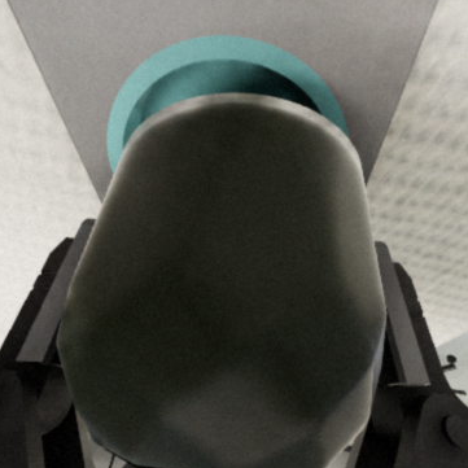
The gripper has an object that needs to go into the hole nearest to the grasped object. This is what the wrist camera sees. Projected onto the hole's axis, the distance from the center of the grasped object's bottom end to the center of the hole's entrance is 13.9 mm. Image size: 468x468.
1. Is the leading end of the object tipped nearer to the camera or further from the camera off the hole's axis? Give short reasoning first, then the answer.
If it were straight, the object would be seen about 36° from end-on
It's seen about 53° from end-on
Its back end leans 53 - 36 = 17° further from the camera, so its leading end points nearer to the camera
=> nearer
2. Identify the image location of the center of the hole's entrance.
(228, 180)
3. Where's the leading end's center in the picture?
(240, 200)
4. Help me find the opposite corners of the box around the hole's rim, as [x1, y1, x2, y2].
[122, 59, 333, 249]
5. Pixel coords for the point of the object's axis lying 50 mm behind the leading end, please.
(226, 363)
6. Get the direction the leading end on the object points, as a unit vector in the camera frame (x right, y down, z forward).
[0.07, -0.86, 0.50]
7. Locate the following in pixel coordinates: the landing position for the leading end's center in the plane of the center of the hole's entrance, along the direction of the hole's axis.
(242, 179)
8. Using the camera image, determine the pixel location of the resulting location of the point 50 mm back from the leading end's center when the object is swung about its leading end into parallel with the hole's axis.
(229, 348)
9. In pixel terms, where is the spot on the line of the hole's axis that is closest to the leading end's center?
(225, 201)
